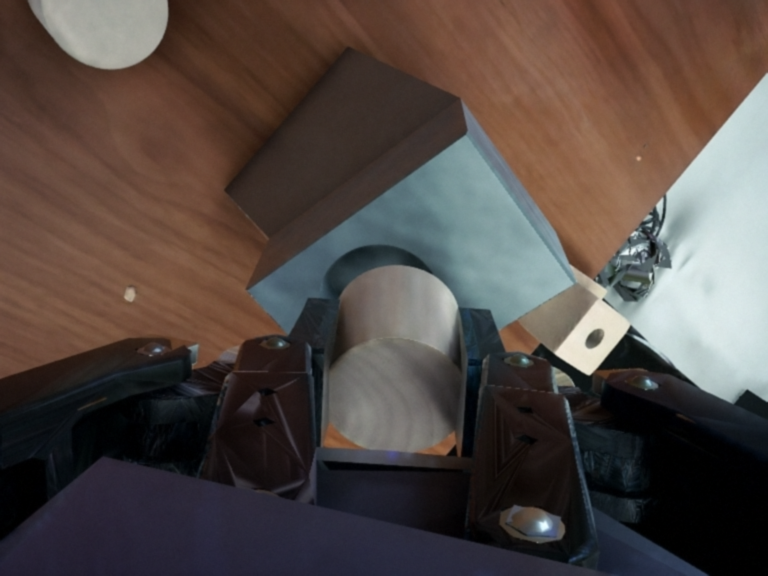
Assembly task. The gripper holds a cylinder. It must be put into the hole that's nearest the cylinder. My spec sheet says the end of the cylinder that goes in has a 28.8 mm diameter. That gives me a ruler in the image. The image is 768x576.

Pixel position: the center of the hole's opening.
(379, 299)
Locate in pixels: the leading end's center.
(397, 319)
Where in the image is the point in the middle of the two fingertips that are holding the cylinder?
(396, 346)
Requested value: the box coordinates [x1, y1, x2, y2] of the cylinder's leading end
[335, 264, 459, 370]
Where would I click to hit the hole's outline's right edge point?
(439, 304)
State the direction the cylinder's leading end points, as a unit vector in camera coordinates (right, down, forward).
[0.04, -0.49, 0.87]
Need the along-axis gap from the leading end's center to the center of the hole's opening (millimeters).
13.5 mm
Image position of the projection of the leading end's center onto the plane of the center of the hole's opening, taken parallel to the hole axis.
(398, 293)
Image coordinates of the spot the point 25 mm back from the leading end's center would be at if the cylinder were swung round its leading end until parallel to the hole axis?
(393, 379)
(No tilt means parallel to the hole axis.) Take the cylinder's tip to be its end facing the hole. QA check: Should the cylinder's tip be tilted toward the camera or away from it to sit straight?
The tip should be tilted 2.8° away from the camera.
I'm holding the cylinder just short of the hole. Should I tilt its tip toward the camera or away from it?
Away from the camera.
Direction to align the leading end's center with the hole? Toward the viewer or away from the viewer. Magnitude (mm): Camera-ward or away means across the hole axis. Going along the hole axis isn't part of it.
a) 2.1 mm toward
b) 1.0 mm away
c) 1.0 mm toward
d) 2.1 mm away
d
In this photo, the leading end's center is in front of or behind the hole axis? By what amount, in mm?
in front, 2.1 mm
